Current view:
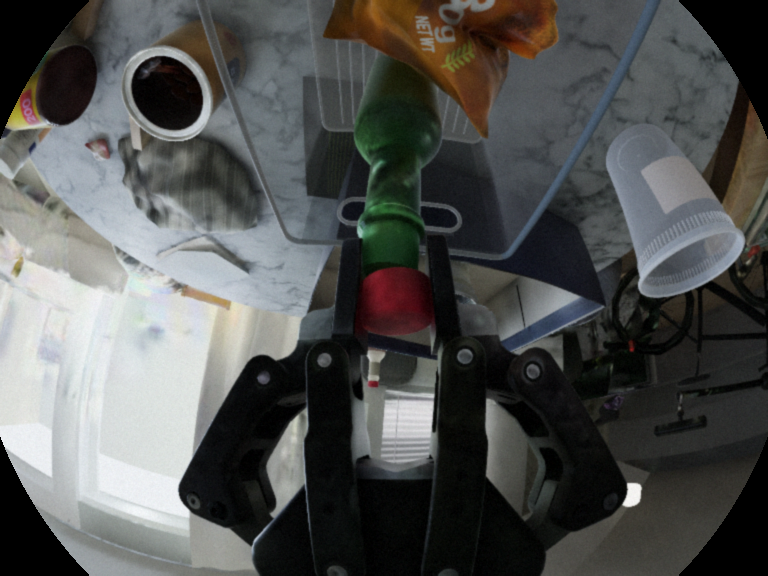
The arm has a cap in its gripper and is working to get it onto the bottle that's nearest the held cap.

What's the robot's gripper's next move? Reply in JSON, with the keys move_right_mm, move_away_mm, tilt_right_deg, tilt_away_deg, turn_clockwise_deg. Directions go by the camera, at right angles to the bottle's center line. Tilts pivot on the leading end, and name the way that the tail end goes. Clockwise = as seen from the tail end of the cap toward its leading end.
{"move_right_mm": -3.2, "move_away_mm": 0.2, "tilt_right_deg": -5, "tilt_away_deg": 6, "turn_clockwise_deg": 0}
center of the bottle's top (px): (387, 277)
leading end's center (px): (396, 286)
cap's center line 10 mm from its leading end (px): (397, 312)
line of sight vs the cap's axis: 60 degrees
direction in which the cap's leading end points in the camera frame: [-0.01, -0.86, 0.50]
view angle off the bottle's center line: 63 degrees
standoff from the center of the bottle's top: 3 mm
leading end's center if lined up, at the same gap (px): (386, 286)
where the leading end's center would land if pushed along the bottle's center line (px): (396, 277)
